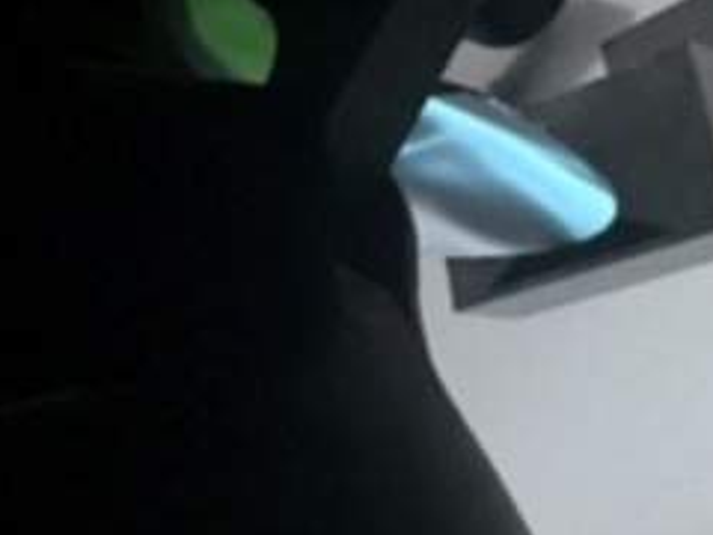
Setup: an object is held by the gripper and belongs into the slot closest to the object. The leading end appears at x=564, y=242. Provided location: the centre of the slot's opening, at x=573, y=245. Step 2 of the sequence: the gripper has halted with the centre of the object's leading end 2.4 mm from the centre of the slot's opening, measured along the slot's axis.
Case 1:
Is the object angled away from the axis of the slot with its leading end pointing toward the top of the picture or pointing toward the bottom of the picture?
down
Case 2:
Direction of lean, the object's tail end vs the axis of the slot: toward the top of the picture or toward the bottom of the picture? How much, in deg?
up, 9°
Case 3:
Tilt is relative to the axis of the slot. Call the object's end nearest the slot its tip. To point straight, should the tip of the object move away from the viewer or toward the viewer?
toward
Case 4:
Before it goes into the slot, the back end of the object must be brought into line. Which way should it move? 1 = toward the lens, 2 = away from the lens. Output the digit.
2
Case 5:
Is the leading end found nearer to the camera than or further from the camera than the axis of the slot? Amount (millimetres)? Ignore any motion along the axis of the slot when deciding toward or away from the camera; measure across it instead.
further, 1.8 mm
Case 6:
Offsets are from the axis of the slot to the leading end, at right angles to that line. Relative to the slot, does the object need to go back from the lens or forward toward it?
Forward toward the lens, 1.8 mm.
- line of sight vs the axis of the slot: 34°
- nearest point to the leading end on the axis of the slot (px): x=569, y=245
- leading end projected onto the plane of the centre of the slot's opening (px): x=568, y=243
